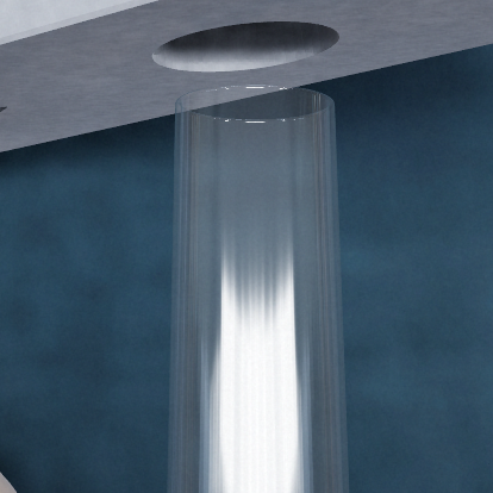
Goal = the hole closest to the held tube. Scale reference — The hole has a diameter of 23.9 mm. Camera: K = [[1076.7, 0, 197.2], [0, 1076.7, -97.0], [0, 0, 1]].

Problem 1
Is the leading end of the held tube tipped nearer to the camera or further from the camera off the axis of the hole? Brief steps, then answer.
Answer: If it were straight, the held tube would be seen about 79° from end-on
It's seen about 77° from end-on
Its rear end leans 79 - 77 = 2° nearer to the camera, so its leading end points further from the camera
Answer: Further
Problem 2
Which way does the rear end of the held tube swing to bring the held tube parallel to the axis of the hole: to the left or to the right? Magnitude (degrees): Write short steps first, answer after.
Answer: Leading end at (254, 102)
30 mm back along its center line: (256, 363)
If it were straight, that would be at (285, 361)
The difference has a component of 28.0 px to the left
At about 8.72 px/mm, that's 28.0 / 8.72 = 3.2 mm
Its rear end leans asin(3.2 / 30) = 6° that way, so its leading end points to the right
Answer: Right, 6°
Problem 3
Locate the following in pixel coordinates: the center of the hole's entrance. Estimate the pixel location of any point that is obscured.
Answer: (245, 48)
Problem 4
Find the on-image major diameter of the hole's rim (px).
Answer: 188 px
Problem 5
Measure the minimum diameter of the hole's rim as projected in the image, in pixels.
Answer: 46 px
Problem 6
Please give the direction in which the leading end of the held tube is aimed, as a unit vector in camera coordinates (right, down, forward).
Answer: [0.01, -0.92, 0.40]
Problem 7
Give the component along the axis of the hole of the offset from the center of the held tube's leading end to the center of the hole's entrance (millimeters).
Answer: 7.0 mm
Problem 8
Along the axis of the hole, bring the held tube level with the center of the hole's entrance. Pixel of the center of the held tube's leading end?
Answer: (248, 48)
